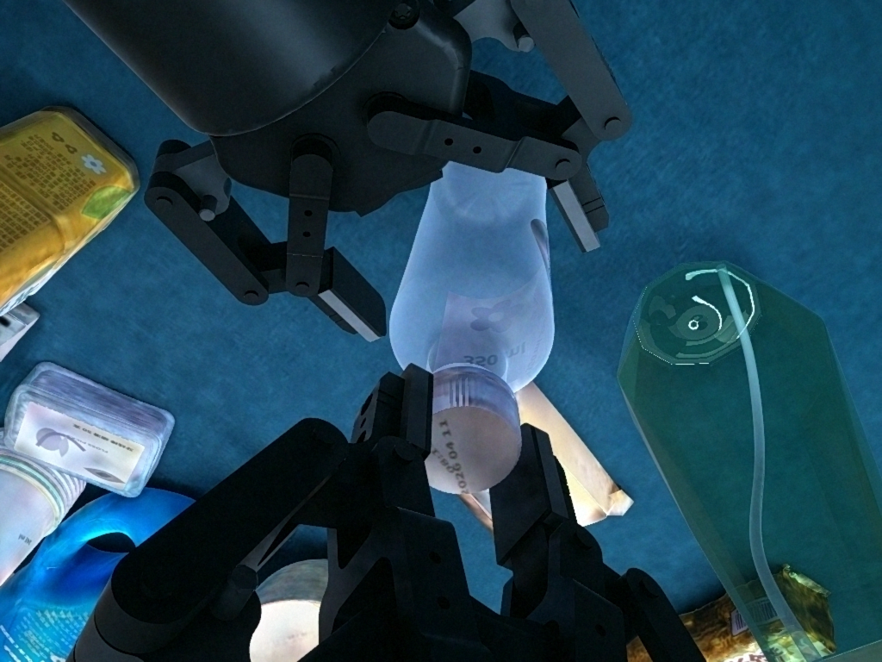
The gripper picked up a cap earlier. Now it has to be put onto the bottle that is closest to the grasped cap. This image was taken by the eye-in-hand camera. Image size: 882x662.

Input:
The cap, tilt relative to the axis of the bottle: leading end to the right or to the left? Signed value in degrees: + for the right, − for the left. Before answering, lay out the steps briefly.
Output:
Leading end at x=462, y=414
10 mm back along its center line: x=463, y=434
If it were straight, that would be at x=460, y=437
The difference has a component of 3.2 px to the right
At about 3.57 px/mm, that's 3.2 / 3.57 = 0.9 mm
Its back end leans asin(0.9 / 10) = 5° that way, so its leading end points to the left
Final answer: -5

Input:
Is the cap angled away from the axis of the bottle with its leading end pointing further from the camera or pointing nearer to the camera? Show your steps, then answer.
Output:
If it were straight, the cap would be seen about 40° from end-on
It's seen about 35° from end-on
Its back end leans 40 - 35 = 5° nearer to the camera, so its leading end points further from the camera
Final answer: Further

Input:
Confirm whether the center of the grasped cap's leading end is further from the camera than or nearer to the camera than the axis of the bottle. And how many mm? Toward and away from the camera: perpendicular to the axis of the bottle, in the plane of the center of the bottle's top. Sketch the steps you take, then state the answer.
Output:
Leading end at x=462, y=414, bottle at x=463, y=396
Gap along the axis ≈ 5.8 mm
Pushed straight on, it lands at x=463, y=401
Its miss has a component of 5.2 px further from the camera
Scale that way ≈ 2.61 px/mm
Offset = 5.2 / 2.61 = 2.0 mm
Final answer: Further, 2.0 mm
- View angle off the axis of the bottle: 39°
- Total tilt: 8°
